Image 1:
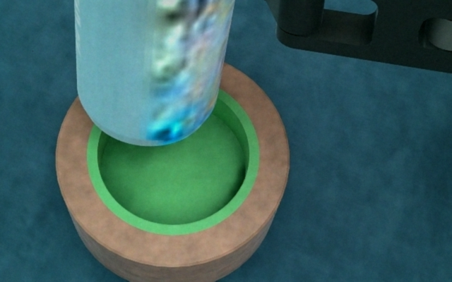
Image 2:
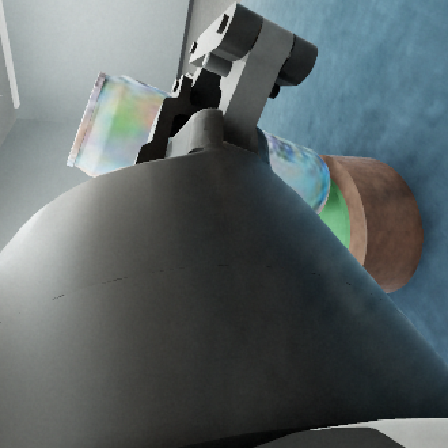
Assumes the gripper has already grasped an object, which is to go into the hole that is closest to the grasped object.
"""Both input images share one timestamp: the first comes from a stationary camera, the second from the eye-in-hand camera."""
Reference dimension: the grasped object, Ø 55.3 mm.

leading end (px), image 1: (147, 97)
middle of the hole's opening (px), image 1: (173, 151)
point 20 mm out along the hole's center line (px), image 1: (173, 131)
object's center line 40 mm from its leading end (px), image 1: (152, 23)
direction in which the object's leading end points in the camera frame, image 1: [-0.13, 0.62, 0.77]
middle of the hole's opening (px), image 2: (315, 222)
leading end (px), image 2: (302, 188)
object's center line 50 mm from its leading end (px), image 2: (243, 169)
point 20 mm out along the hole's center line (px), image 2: (290, 222)
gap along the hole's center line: 0.8 cm
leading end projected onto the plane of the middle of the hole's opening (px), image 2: (313, 188)
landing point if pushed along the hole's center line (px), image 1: (148, 106)

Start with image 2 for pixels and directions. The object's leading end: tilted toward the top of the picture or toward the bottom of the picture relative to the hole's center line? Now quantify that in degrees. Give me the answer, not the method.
down, 12 deg

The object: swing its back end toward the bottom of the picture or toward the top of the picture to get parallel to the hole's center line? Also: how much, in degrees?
down, 12 deg

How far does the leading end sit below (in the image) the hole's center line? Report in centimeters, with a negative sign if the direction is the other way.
-2.3

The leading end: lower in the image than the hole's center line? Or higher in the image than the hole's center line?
higher

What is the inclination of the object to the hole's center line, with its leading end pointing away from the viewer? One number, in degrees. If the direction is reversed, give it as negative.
+10

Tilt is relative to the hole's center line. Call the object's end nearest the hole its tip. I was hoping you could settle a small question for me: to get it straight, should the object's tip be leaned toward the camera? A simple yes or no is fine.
Yes

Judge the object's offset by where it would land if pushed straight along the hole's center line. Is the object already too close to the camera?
No
